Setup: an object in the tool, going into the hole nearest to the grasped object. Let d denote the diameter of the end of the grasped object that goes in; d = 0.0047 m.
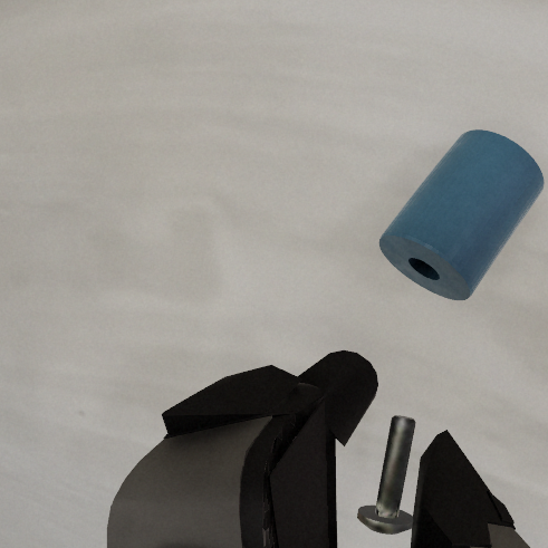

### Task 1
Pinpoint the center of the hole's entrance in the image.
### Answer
[423, 269]
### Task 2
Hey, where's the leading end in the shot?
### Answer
[404, 417]
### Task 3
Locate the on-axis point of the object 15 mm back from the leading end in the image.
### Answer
[390, 491]
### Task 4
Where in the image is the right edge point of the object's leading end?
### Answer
[416, 419]
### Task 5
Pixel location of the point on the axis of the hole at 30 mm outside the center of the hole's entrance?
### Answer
[331, 409]
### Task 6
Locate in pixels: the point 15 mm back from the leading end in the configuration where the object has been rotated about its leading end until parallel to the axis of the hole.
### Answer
[363, 483]
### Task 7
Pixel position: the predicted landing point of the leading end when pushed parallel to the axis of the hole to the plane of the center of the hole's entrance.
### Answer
[468, 317]
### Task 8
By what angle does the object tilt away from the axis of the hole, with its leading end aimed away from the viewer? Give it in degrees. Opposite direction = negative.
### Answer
-9
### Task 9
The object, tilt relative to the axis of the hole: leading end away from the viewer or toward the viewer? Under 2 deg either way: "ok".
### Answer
Toward
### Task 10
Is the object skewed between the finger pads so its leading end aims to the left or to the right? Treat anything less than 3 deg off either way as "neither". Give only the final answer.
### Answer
Right
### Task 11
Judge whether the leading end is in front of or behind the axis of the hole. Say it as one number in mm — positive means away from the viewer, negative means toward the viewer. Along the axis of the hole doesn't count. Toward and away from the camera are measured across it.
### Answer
10.2
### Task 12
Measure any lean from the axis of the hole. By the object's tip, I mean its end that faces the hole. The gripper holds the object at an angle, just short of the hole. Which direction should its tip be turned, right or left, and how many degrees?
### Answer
Right, 22 degrees
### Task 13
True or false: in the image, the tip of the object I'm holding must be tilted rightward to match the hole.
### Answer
True
